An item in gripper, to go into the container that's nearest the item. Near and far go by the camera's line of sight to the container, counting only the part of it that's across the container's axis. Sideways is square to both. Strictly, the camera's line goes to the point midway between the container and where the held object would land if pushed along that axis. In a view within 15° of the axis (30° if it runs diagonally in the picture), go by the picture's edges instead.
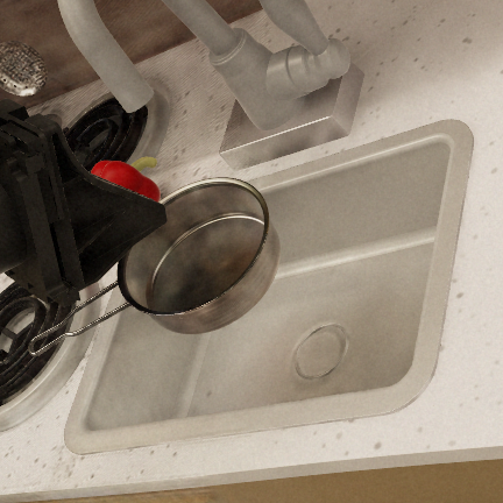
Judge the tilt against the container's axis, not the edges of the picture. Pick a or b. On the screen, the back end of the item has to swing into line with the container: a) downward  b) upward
a
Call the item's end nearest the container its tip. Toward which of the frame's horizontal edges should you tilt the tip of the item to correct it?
Toward the top edge
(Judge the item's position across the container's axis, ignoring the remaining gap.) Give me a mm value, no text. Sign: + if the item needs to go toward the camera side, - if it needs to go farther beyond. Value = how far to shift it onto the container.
17.4
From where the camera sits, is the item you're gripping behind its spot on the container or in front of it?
Behind
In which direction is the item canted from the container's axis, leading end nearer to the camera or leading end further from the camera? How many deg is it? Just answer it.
9° further
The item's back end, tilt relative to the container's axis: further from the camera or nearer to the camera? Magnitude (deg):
9° nearer
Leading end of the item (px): (214, 273)
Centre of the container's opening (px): (255, 289)
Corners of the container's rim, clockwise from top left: (146, 224), (453, 130), (410, 383), (75, 434)
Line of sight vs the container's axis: 54°
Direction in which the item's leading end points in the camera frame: [0.46, 0.59, 0.66]
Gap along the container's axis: 16.6 mm
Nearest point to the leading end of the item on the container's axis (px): (237, 274)
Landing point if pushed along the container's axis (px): (232, 289)
